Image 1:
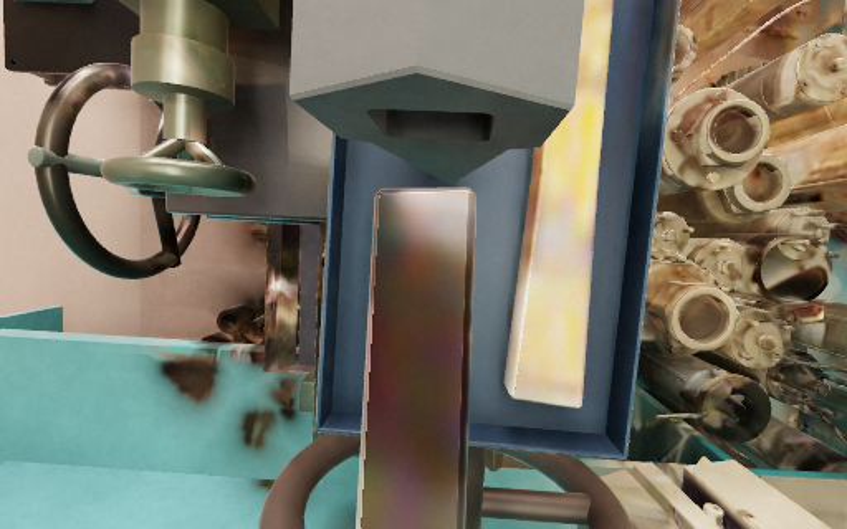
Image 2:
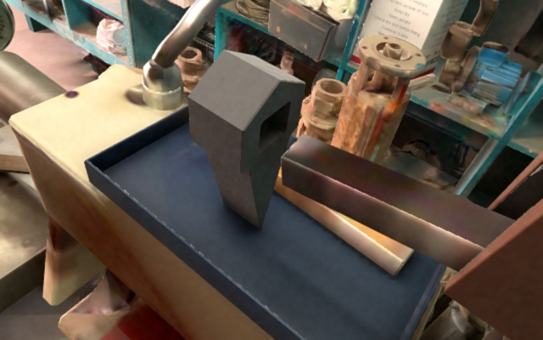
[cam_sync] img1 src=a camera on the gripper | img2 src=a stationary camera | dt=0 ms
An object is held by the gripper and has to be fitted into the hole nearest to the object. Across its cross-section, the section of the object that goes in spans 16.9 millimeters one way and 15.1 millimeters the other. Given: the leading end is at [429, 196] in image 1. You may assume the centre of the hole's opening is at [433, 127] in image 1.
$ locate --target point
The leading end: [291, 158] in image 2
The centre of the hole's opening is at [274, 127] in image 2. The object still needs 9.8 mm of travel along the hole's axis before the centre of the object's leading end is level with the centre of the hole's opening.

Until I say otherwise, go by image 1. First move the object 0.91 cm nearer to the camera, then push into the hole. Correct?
No. Tilt the object's back end 8.3° further from the camera, pivoting on its leading end. Roll it 2.1° clockwise, as seen from its back end. Then make that move, and guide it straight in.
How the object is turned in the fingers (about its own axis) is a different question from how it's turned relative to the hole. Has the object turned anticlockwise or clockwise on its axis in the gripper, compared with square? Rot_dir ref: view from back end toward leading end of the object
Anticlockwise
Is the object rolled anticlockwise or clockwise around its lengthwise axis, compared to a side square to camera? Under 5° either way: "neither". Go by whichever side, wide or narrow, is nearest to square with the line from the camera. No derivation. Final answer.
Anticlockwise
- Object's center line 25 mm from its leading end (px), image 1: [422, 336]
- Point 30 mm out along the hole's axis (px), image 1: [420, 317]
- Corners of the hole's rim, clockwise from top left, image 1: [363, 108], [495, 113], [489, 141], [386, 137]
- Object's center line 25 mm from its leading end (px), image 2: [349, 185]
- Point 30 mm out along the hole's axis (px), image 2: [342, 168]
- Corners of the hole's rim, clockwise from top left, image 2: [260, 123], [291, 99], [286, 131], [257, 155]
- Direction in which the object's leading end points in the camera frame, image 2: [-0.81, -0.39, 0.44]
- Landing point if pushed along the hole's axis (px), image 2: [271, 145]
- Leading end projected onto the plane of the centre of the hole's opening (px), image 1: [433, 140]
